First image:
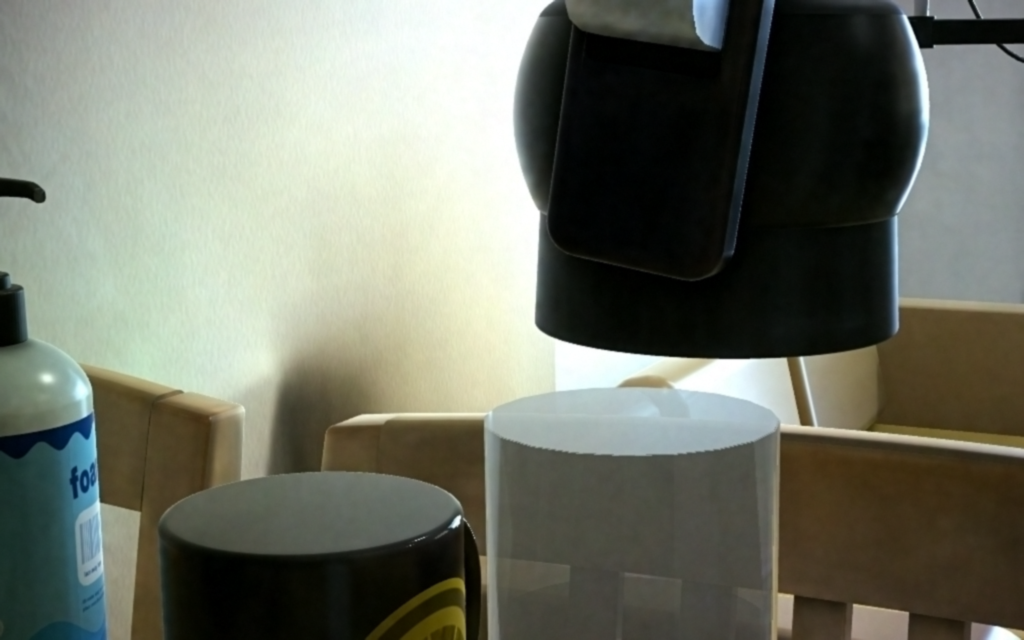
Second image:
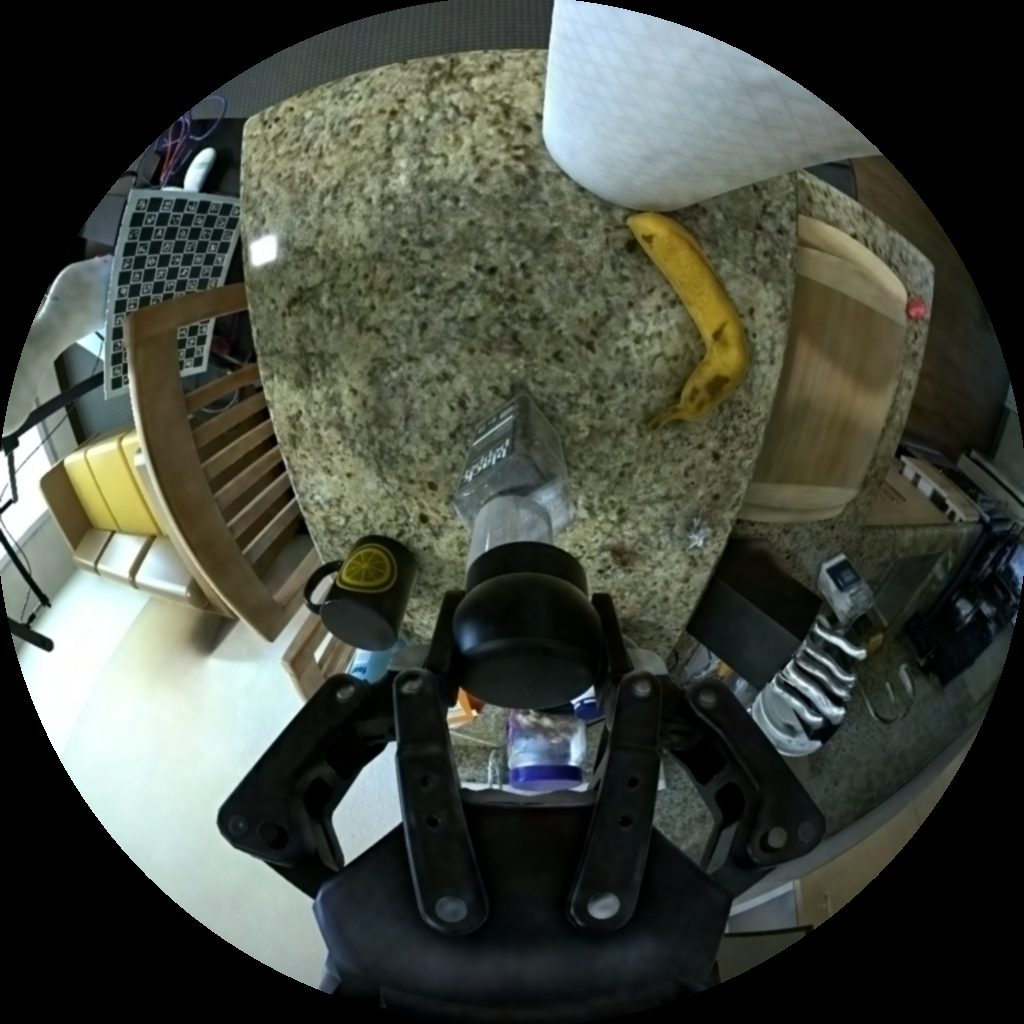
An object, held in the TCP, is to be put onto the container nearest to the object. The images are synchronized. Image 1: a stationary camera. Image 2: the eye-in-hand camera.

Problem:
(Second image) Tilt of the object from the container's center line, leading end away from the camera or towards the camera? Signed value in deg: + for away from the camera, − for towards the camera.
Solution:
1

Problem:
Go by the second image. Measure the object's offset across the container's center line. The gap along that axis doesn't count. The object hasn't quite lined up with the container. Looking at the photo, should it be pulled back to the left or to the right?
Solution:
It should be pulled back to the left.

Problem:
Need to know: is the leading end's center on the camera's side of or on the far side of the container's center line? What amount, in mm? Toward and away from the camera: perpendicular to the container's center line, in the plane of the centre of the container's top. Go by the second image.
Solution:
camera's side, 15 mm

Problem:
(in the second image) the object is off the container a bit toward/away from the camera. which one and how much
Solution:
toward, 15 mm

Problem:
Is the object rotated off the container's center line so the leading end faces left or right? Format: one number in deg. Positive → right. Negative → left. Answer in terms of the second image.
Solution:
0

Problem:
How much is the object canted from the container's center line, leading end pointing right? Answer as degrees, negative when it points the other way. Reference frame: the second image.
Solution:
0

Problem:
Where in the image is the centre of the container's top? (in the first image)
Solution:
(630, 417)

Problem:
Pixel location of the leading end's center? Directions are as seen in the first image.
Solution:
(714, 324)

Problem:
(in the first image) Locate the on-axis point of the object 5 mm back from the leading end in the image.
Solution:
(714, 287)

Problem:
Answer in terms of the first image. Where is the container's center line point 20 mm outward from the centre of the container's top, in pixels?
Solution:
(630, 278)

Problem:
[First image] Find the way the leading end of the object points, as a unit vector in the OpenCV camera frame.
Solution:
[0.00, 0.99, 0.17]

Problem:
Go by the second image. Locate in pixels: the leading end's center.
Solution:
(526, 587)

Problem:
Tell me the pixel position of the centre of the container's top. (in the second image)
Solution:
(510, 583)

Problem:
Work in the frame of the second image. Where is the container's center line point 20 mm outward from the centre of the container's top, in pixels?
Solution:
(509, 618)

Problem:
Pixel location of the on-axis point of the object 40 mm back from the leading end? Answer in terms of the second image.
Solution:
(525, 677)

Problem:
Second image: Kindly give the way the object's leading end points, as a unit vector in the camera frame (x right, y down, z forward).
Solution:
[0.04, -0.57, 0.82]

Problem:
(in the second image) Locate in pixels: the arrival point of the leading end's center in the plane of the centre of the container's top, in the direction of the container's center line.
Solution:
(526, 560)

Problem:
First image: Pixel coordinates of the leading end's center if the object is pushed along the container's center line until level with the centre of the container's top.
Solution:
(713, 438)
